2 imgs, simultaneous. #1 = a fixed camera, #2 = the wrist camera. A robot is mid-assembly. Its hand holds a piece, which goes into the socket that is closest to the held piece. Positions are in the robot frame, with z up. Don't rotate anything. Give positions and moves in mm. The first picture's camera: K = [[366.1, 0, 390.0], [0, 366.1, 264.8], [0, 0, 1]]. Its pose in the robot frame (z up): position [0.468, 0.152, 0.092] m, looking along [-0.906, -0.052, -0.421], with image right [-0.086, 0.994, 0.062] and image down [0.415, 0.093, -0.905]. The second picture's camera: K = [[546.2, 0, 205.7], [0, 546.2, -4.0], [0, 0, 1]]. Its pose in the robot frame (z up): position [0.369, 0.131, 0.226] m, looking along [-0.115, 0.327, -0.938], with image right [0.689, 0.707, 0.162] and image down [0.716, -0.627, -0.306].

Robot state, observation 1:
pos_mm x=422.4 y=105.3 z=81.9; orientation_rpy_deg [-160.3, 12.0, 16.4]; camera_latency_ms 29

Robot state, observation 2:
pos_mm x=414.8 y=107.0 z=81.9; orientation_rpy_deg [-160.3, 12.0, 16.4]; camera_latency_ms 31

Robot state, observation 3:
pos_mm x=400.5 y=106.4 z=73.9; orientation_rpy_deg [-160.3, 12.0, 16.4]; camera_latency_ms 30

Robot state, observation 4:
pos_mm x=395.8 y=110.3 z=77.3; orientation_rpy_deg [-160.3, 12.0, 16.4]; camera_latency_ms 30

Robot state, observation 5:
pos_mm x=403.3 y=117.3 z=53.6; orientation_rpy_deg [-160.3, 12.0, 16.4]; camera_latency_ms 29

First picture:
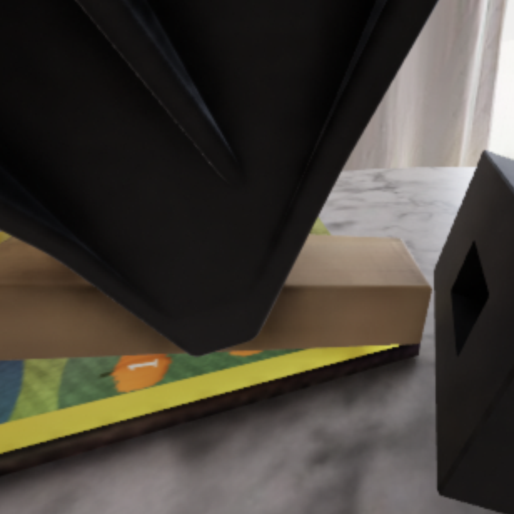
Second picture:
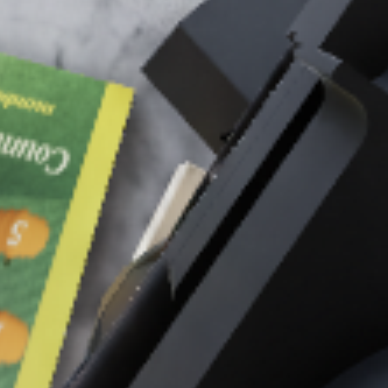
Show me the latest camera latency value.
29 ms
